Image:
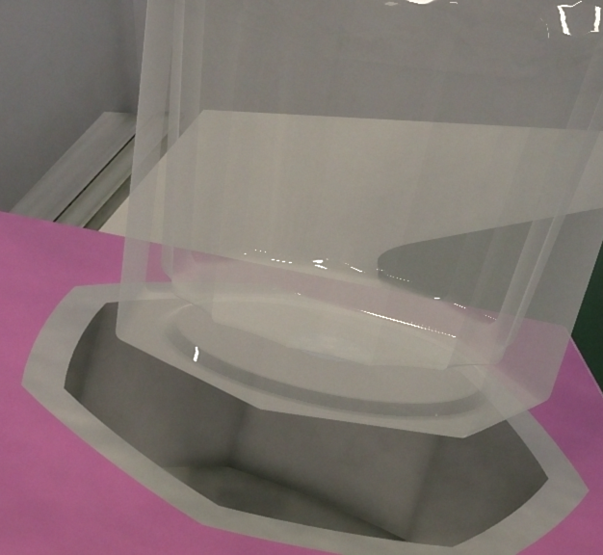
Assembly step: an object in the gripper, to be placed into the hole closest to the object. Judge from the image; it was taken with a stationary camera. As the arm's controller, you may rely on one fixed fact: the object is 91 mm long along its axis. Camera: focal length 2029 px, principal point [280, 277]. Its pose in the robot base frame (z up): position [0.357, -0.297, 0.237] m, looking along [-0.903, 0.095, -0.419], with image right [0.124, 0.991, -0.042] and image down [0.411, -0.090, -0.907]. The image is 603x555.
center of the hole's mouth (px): [305, 407]
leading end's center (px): [327, 356]
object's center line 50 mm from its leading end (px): [397, 27]
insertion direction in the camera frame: [-0.26, 0.89, 0.37]
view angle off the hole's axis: 64.9 degrees
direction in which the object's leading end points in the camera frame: [-0.19, 0.95, 0.25]
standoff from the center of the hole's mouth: 9 mm
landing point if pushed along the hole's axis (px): [311, 408]
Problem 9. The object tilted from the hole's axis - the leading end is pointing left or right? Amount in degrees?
right, 4.8 degrees
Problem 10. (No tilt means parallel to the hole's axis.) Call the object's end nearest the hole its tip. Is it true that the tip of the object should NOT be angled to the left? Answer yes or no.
no
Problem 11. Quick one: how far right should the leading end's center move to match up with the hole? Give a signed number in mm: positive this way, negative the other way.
-1
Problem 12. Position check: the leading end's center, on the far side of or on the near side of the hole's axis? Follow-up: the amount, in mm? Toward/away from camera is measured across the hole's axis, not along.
0 mm
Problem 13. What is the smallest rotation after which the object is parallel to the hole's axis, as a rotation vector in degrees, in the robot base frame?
[-3, 8, -3]
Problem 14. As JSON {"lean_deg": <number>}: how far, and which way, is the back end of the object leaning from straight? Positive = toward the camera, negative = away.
{"lean_deg": -7.3}
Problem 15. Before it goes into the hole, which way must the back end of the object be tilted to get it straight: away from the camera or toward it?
The back end must be tilted 7.3° toward the camera.
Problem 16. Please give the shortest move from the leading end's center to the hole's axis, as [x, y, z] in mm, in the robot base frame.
[0.2, -1.0, 0.3]
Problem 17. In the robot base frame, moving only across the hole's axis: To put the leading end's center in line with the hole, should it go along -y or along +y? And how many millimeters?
-y, 1 mm
